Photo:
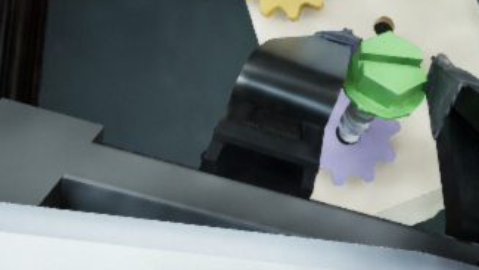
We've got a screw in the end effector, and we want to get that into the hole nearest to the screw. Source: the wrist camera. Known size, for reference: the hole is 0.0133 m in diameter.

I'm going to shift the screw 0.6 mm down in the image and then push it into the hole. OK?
No. That move goes the wrong way. Swing the screw's top 15° left and 23° down in the image, pivoting on its lower end. Shift the screw 0.6 mm up in the image. Then guide it straight in.
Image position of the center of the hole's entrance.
(348, 131)
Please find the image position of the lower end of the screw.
(349, 131)
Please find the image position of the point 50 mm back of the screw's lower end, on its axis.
(386, 75)
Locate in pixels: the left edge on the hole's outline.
(335, 131)
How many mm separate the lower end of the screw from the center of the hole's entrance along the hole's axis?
Hard to tell from nearly end-on: about 8 to 32 mm. A look from the side would settle it.
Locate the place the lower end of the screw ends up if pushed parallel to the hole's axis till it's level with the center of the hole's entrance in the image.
(348, 132)
